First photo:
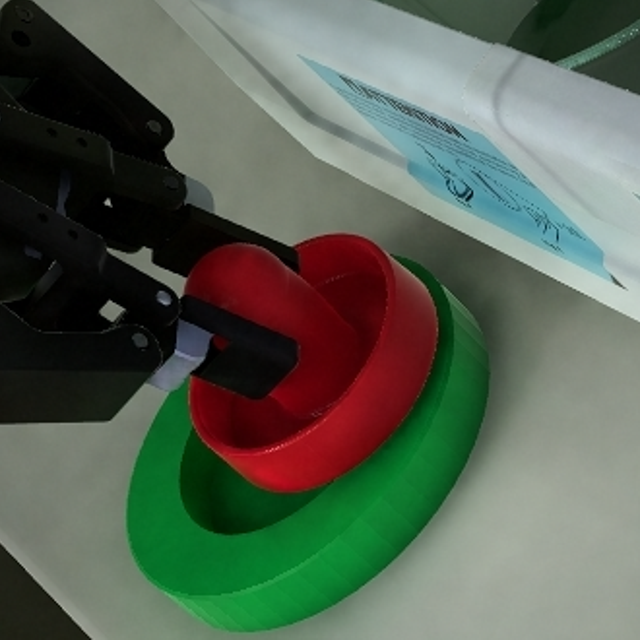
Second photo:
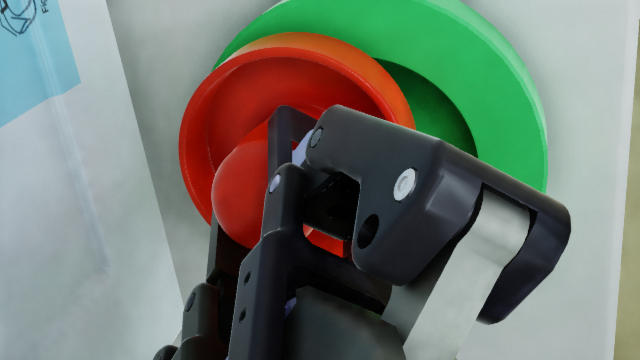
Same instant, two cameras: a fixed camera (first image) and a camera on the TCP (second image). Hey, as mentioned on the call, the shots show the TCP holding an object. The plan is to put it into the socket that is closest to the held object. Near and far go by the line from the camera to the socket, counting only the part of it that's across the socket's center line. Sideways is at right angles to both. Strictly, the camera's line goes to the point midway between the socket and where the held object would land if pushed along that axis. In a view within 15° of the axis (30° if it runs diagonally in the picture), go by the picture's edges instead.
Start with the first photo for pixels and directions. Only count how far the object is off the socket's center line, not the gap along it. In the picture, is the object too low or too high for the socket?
It's too high in the picture.
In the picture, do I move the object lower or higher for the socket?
Move it lower in the picture.
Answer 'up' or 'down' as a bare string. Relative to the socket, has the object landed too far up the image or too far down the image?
up
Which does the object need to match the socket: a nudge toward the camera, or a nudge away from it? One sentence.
It needs a nudge away from the camera.
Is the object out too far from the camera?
No
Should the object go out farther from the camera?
Yes
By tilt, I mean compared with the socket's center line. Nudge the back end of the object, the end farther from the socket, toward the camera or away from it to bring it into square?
Away from it
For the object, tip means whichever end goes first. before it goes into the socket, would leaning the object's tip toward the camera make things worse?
no
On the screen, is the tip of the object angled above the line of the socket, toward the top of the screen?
Yes
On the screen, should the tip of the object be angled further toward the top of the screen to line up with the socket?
No
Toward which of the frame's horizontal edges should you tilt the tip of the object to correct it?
Toward the bottom edge
